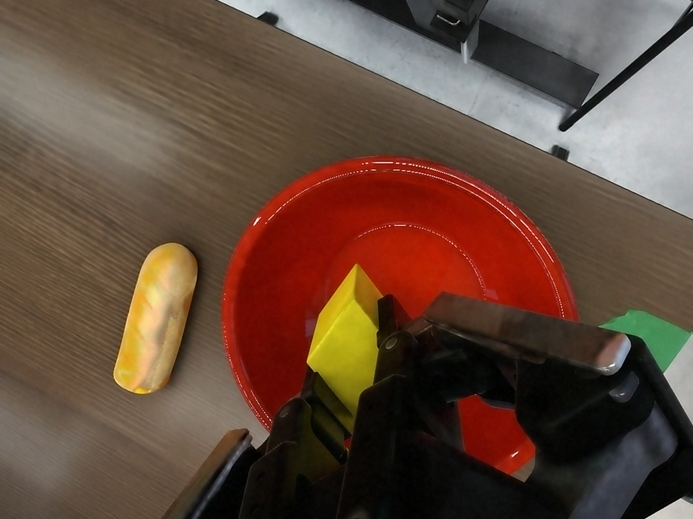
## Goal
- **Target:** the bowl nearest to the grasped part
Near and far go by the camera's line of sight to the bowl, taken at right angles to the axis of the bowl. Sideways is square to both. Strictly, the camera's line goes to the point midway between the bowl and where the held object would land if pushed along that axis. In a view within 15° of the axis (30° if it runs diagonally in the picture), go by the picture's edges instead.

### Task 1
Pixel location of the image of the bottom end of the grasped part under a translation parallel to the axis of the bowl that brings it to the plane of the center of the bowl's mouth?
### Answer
[369, 318]
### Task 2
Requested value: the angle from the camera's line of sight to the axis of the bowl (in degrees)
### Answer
27°
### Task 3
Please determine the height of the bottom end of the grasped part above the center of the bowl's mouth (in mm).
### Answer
6.8 mm
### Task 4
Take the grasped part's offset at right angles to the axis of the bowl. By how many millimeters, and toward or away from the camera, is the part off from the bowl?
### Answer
6.2 mm toward the camera.
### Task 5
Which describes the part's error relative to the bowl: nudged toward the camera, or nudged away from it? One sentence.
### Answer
It's nudged toward the camera.
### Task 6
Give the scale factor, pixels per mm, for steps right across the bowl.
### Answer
2.3
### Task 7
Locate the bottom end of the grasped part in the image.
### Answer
[365, 324]
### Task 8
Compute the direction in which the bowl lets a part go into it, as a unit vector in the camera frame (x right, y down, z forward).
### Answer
[0.21, -0.16, 0.96]
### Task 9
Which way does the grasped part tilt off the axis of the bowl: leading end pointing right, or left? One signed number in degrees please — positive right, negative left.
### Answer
-13
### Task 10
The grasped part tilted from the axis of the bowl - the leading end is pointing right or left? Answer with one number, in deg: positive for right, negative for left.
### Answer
-13
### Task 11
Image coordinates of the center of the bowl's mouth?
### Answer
[384, 341]
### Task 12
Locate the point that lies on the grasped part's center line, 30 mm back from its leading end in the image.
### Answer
[364, 362]
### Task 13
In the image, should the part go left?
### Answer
No
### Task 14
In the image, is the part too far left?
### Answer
Yes
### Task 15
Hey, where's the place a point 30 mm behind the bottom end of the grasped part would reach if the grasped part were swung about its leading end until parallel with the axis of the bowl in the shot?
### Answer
[345, 356]
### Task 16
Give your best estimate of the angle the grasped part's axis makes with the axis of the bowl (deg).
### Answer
13°
